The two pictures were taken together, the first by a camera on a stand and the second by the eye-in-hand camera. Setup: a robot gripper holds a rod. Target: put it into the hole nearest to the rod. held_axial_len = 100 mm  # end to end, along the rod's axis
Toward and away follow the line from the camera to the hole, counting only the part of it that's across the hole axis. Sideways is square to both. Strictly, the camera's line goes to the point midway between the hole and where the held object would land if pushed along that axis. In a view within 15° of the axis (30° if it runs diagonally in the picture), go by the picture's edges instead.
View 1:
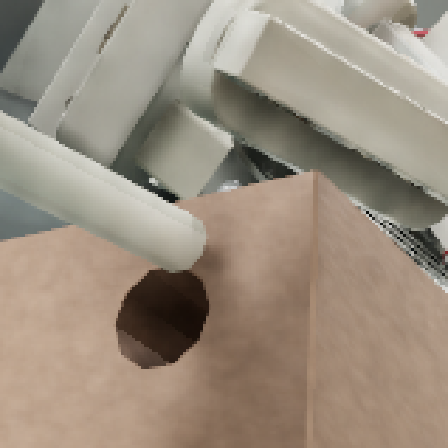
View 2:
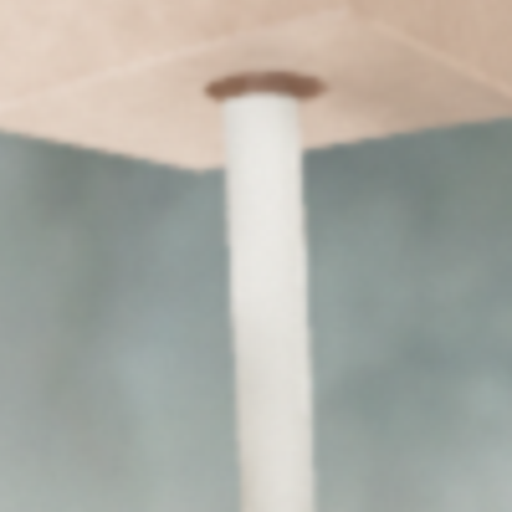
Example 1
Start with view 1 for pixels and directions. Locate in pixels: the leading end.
(180, 243)

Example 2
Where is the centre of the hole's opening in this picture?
(161, 316)

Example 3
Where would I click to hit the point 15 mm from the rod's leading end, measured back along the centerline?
(69, 186)

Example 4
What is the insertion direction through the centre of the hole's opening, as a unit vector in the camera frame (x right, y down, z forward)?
[0.51, 0.39, 0.76]

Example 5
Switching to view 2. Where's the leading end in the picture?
(260, 100)

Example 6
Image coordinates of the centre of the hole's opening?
(266, 89)

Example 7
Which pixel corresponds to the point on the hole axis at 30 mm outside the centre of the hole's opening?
(280, 469)

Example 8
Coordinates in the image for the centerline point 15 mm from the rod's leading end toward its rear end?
(269, 300)

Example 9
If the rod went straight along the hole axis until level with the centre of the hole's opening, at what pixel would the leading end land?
(258, 67)

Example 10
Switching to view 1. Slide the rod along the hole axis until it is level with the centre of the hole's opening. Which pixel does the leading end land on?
(196, 255)

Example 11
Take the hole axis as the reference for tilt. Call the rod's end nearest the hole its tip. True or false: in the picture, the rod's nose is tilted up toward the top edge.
True

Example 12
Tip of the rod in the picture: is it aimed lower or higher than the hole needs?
higher
